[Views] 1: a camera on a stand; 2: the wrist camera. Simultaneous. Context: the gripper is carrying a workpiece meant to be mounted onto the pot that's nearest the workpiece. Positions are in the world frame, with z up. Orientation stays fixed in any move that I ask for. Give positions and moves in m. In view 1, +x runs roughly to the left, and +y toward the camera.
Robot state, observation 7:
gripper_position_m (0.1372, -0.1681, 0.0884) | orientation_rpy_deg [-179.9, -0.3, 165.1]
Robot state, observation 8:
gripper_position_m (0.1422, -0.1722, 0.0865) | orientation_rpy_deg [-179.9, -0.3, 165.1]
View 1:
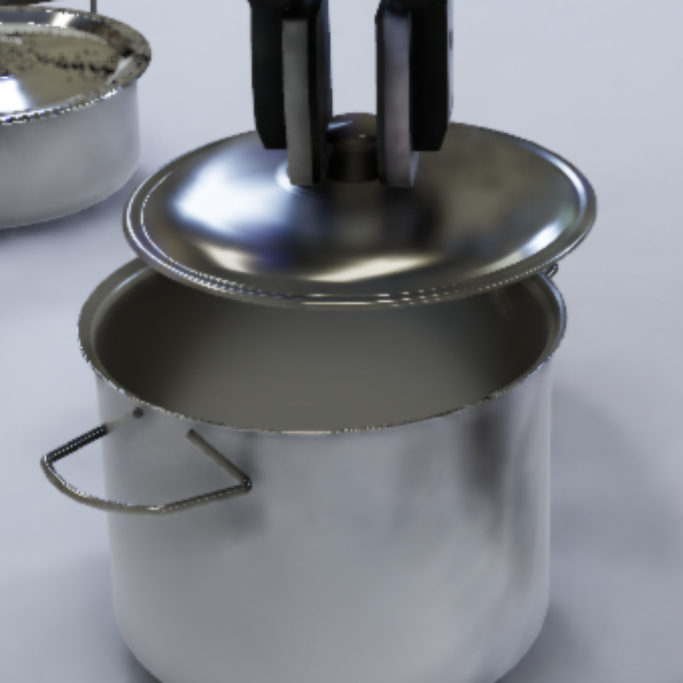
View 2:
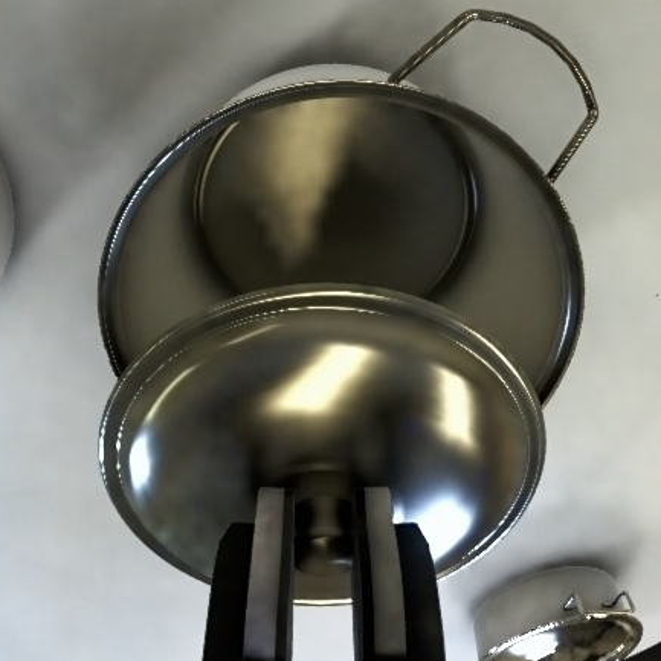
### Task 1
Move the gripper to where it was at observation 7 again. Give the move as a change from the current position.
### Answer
(-0.0050, 0.0041, 0.0019)

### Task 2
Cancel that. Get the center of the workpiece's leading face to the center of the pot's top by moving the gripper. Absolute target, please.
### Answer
(0.1540, -0.1417, 0.0781)
